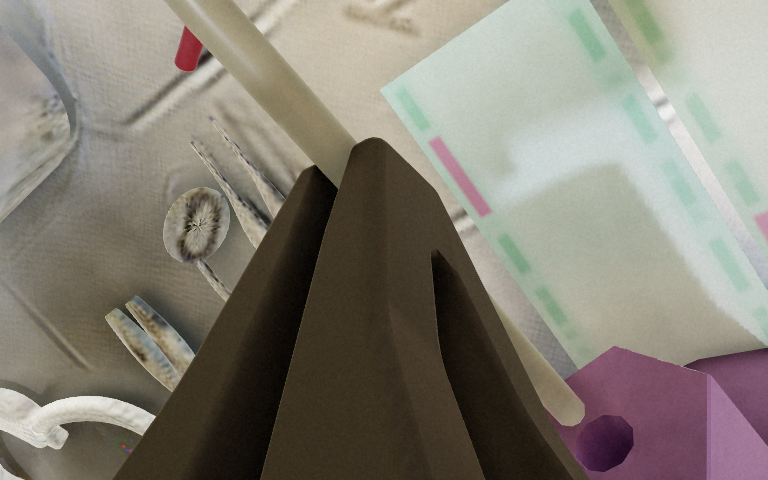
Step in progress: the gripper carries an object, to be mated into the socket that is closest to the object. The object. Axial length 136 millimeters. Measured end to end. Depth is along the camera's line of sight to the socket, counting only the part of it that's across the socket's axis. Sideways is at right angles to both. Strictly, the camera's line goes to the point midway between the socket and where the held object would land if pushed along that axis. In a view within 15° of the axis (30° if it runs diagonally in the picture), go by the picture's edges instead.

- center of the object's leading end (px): (572, 413)
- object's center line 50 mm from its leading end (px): (416, 241)
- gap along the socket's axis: 7.2 mm
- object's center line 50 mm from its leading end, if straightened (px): (384, 222)
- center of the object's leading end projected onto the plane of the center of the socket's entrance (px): (594, 436)
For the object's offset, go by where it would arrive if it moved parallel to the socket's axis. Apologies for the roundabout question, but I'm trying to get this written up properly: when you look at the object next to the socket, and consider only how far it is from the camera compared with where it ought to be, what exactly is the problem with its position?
It's too far from the camera
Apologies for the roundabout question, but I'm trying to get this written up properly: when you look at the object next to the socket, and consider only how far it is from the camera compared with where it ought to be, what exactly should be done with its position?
Move it closer to the camera
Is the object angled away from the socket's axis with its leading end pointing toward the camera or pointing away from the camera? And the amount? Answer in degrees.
away, 11 degrees
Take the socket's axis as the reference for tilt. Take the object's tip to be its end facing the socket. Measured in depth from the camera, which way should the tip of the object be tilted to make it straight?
Toward the camera
